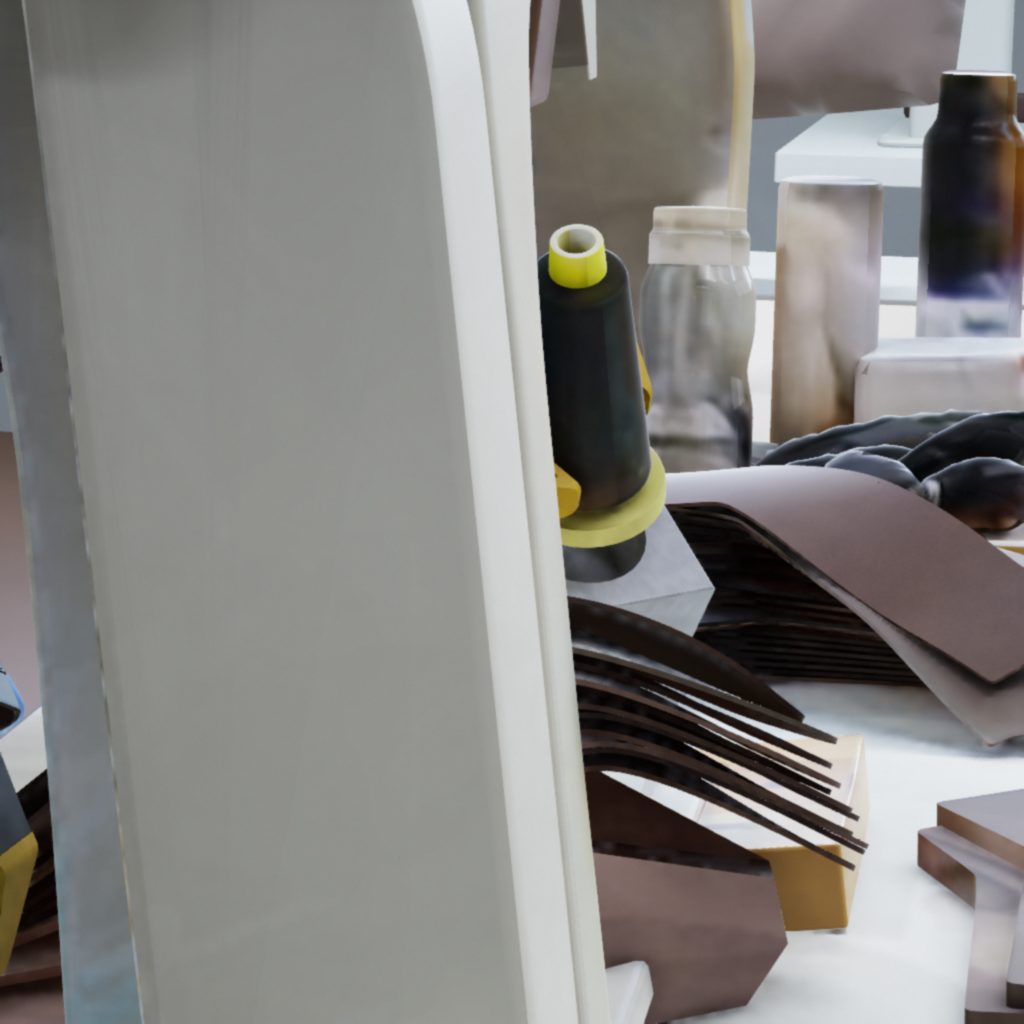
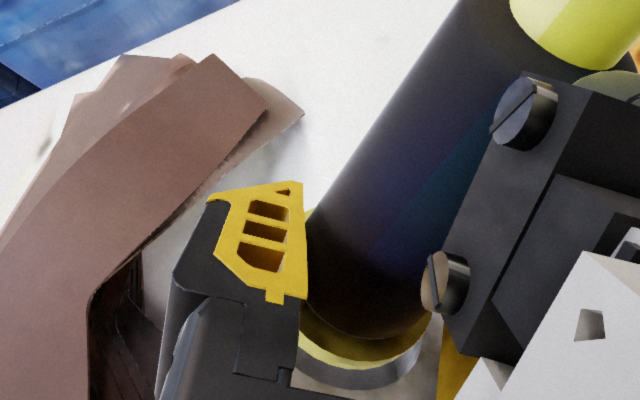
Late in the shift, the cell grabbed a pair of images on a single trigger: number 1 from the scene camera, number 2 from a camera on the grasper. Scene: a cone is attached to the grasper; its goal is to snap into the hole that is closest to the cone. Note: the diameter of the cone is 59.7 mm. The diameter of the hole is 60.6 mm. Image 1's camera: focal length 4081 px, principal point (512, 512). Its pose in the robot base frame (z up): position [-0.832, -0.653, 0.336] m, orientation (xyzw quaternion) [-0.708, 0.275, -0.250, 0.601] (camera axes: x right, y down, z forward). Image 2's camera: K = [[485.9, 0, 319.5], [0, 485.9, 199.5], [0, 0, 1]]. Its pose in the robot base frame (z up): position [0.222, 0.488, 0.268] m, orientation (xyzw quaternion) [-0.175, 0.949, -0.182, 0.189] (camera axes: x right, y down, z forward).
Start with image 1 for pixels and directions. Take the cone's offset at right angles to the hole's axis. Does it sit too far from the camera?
Yes.
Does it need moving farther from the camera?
No.
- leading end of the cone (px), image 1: (589, 494)
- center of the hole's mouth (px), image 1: (572, 524)
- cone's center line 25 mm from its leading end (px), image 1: (586, 447)
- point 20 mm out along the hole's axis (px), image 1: (586, 490)
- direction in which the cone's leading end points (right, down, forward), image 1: [0.05, 0.73, 0.69]
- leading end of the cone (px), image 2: (348, 285)
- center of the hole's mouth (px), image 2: (344, 317)
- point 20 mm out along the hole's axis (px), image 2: (357, 281)
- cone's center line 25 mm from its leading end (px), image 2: (374, 254)
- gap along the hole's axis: 16.2 mm
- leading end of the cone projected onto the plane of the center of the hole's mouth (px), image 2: (338, 313)
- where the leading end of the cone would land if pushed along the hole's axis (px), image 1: (577, 522)
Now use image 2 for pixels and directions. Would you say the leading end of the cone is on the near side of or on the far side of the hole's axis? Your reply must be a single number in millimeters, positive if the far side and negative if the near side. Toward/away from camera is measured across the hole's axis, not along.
0.4
